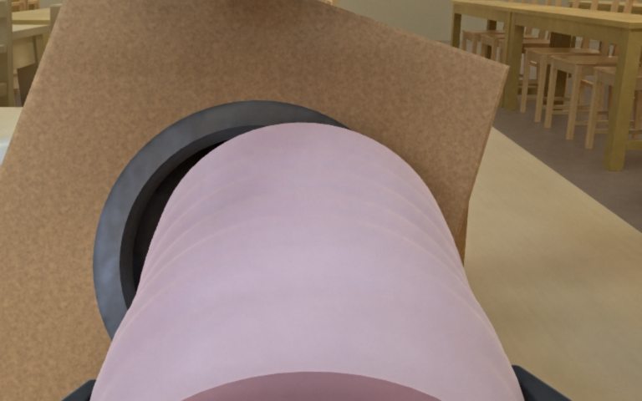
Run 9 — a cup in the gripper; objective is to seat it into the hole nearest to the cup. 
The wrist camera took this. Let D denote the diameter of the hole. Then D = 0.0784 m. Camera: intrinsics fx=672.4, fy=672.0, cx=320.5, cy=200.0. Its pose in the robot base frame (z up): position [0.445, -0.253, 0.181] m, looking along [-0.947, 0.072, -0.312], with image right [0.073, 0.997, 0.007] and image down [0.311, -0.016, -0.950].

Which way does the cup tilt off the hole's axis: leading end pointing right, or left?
right
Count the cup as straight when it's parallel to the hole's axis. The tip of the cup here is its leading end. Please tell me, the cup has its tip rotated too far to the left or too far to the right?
Too far to the right.
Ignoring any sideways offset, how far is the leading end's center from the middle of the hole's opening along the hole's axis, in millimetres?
Can't tell exactly from nearly end-on: about 0 to 21 mm. A look from the side would help.
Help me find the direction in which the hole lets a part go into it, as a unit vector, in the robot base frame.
[-0.92, 0.00, -0.39]
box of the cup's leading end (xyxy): [155, 121, 449, 393]
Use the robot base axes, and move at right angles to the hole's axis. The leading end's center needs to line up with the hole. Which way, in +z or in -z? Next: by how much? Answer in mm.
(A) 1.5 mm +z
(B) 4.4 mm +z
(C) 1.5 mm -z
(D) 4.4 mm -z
A
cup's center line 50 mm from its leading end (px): [298, 366]
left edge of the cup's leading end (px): [155, 263]
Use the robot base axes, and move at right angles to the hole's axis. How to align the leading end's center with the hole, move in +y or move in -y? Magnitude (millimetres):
-y, 11.8 mm
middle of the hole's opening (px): [259, 260]
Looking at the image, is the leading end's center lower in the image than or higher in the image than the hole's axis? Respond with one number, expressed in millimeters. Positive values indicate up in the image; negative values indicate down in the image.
-1.4
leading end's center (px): [302, 266]
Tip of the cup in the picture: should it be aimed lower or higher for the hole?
lower
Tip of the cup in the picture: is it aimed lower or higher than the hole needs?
higher
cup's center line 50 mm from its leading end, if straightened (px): [313, 270]
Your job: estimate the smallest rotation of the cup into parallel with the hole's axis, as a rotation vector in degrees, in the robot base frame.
[-1, -22, 3]
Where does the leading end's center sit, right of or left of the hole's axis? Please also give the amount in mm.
right, 11.8 mm
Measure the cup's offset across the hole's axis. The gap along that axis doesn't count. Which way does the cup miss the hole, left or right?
right
